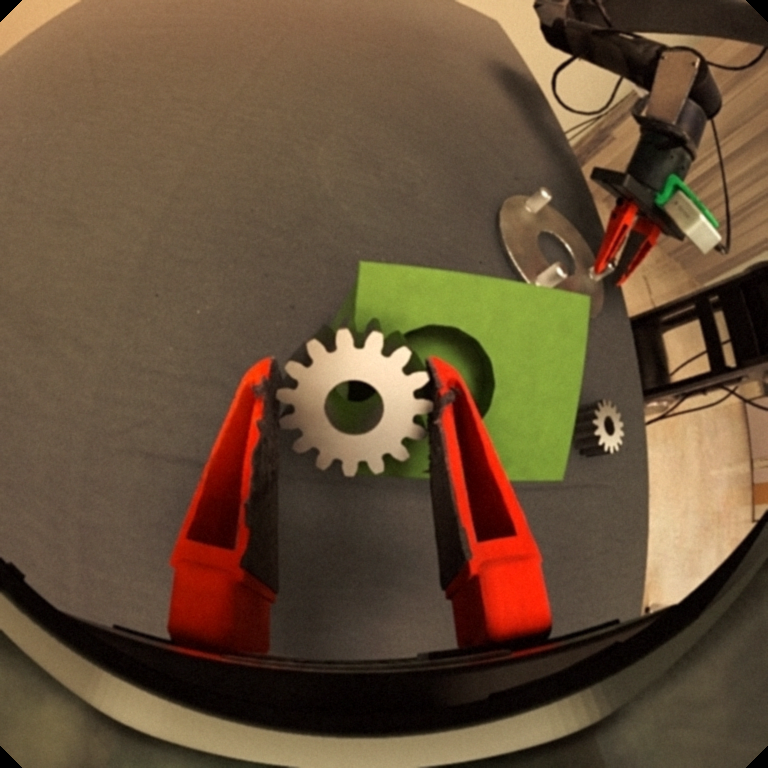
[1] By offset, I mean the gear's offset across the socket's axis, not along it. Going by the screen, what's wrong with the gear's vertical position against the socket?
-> It's high

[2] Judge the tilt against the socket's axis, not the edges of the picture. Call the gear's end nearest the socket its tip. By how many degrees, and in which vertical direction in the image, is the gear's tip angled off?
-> 9° up

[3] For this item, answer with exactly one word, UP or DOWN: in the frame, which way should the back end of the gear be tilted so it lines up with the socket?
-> UP

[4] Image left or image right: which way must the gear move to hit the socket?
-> Image right

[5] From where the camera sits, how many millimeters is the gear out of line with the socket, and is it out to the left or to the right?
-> 28.3 mm, to the left
